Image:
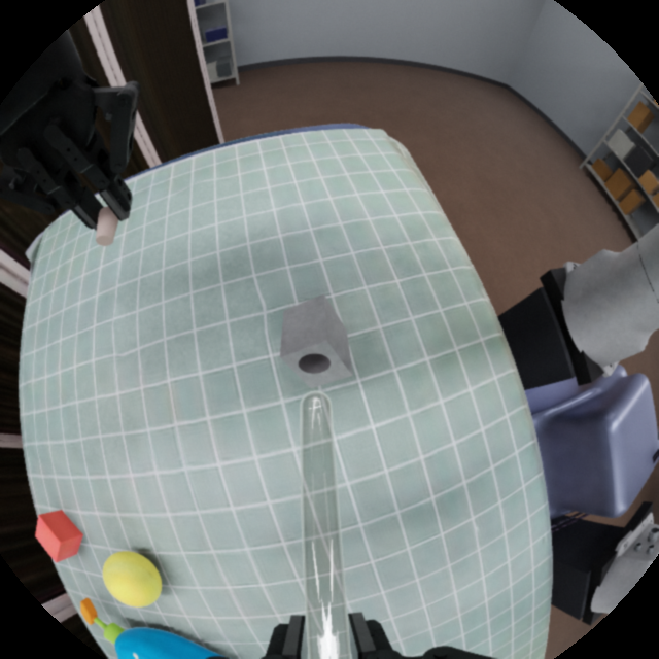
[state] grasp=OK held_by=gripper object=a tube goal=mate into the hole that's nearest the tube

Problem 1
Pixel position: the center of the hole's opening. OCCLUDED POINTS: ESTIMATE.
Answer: (314, 364)
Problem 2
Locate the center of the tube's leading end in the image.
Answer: (315, 393)
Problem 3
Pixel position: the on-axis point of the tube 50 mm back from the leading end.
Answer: (318, 472)
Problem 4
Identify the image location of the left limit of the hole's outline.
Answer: (298, 364)
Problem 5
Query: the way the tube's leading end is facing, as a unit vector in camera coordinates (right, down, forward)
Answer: [-0.06, -0.71, 0.71]
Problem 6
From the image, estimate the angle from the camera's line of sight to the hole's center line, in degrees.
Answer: 52 degrees
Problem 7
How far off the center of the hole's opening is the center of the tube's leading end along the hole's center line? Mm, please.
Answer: 21.1 mm
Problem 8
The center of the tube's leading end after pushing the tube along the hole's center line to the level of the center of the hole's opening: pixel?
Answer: (314, 366)
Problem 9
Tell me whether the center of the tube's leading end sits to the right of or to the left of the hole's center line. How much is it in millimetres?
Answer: left, 0.1 mm
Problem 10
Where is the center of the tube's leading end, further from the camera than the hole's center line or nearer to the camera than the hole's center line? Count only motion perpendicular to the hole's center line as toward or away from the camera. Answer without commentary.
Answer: further
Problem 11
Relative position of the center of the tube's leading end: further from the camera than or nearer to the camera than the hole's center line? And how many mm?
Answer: further, 2.2 mm
